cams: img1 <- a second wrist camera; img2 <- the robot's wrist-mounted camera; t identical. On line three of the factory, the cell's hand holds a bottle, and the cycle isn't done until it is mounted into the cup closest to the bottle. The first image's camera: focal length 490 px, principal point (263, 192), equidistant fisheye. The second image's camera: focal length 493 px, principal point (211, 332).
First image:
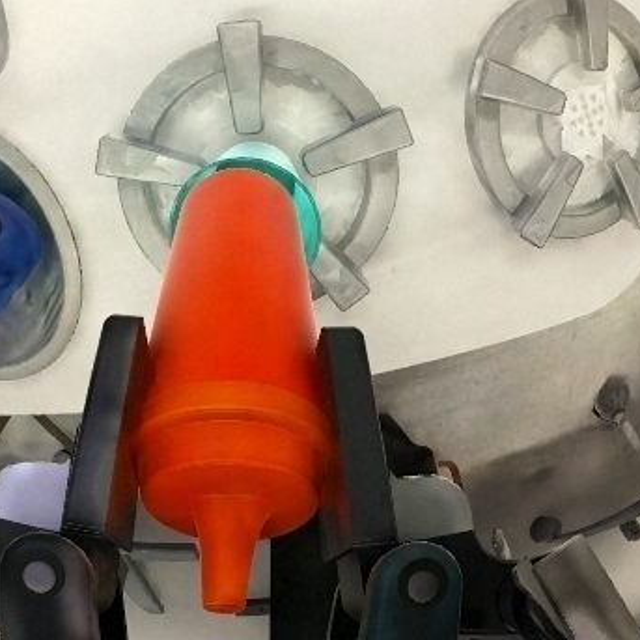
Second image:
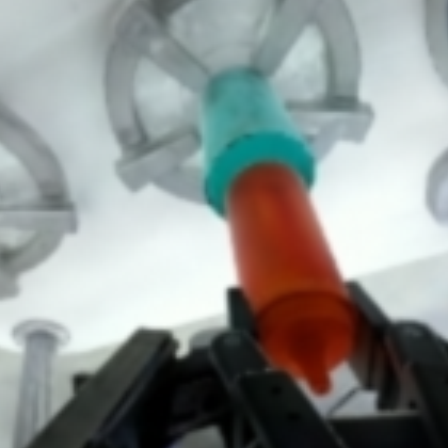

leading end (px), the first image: (239, 220)
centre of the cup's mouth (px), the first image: (244, 233)
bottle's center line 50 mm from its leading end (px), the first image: (235, 332)
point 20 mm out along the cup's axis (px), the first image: (240, 256)
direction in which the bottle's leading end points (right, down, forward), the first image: [-0.02, -0.44, 0.90]
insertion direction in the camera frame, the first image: [0.02, -0.24, 0.97]
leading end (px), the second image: (265, 199)
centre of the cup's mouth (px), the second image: (260, 183)
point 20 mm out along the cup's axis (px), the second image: (269, 213)
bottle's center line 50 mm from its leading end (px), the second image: (283, 262)
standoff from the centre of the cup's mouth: 4 mm
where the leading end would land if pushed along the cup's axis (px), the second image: (263, 193)
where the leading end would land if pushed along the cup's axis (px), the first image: (239, 216)
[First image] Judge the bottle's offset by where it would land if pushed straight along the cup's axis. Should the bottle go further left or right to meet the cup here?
right
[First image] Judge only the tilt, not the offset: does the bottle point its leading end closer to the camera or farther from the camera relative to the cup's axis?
closer
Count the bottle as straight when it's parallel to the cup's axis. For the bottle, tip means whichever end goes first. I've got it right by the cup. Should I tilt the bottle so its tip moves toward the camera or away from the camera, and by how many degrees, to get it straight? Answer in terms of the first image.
Tip away from the camera, 11°
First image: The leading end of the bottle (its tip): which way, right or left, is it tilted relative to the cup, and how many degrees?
Left, 5°
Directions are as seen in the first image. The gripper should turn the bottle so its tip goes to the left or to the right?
So the tip goes to the right.
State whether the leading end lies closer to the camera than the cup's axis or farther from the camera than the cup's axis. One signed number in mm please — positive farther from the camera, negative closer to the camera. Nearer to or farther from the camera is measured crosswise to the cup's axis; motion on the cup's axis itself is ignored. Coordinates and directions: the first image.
-5
